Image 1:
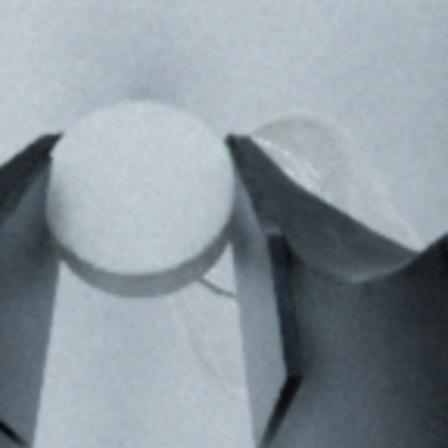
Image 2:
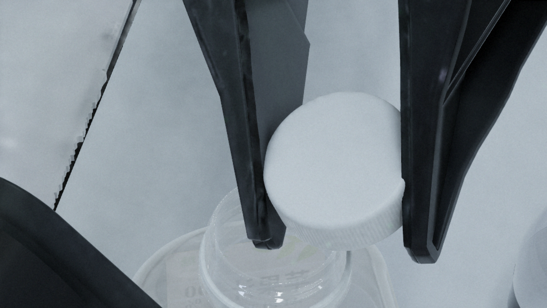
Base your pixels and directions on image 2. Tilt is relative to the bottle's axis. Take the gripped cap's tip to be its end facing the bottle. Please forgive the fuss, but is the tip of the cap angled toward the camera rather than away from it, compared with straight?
No

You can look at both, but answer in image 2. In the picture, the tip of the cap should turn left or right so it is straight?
left

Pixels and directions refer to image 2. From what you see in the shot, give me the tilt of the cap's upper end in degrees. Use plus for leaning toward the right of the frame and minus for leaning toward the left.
-17°

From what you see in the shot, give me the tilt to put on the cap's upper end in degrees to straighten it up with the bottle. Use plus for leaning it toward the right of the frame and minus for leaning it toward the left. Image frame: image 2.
17°

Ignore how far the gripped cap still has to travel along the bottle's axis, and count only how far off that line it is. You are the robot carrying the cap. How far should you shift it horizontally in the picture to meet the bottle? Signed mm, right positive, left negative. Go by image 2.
-18 mm

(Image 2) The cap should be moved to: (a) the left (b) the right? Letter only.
a

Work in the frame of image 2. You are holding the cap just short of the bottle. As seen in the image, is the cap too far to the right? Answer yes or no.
Yes
